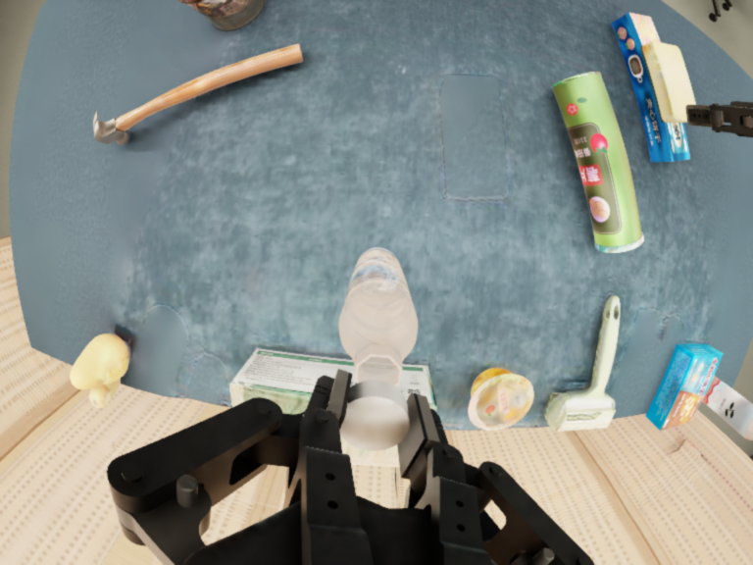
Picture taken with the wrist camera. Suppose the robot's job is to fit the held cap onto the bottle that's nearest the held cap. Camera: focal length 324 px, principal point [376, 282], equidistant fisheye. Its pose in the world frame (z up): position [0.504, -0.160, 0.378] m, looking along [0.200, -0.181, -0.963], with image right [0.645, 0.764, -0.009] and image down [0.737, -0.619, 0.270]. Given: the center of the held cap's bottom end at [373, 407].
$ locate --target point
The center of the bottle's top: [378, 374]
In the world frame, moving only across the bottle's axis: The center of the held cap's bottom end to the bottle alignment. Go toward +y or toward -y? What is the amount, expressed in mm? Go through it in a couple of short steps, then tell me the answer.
Move to the right ≈ 1.8 mm, along [0.66, 0.75, 0.00]
Move further from the camera ≈ -5.1 mm, along [0.75, -0.66, 0.00]
y: 1.8 × 0.75 + -5.1 × -0.66 = 4.7 mm
So: +y, 4.7 mm

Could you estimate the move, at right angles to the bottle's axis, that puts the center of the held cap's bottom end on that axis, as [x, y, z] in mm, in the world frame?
[-2.6, 4.7, 0.0]

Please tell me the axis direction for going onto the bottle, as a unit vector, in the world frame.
[0.00, 0.00, -1.00]

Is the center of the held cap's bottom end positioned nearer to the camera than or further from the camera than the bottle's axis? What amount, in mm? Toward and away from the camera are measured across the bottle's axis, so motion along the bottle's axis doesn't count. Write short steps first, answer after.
Leading end at [373, 407], bottle at [378, 374]
Gap along the axis ≈ 20.9 mm
Pushed straight on, it lands at [374, 383]
Its miss has a component of 8.3 px further from the camera
Scale that way ≈ 1.64 px/mm
Offset = 8.3 / 1.64 = 5.1 mm
So: Further, 5.1 mm

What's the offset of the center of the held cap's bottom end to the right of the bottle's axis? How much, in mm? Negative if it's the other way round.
-1.8

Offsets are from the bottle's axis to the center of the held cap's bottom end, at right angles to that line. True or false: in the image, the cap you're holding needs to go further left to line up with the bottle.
False

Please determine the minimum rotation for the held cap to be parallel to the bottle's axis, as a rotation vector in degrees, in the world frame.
[1, 1, 0]

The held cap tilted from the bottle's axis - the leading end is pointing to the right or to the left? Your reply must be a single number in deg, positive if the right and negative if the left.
0

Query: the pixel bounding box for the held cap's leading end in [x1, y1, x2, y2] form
[340, 379, 407, 432]

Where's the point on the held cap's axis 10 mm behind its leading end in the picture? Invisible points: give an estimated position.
[373, 421]

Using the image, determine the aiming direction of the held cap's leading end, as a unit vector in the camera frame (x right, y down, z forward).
[0.01, -0.24, 0.97]

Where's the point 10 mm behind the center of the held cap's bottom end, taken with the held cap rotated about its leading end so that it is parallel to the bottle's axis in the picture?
[373, 421]
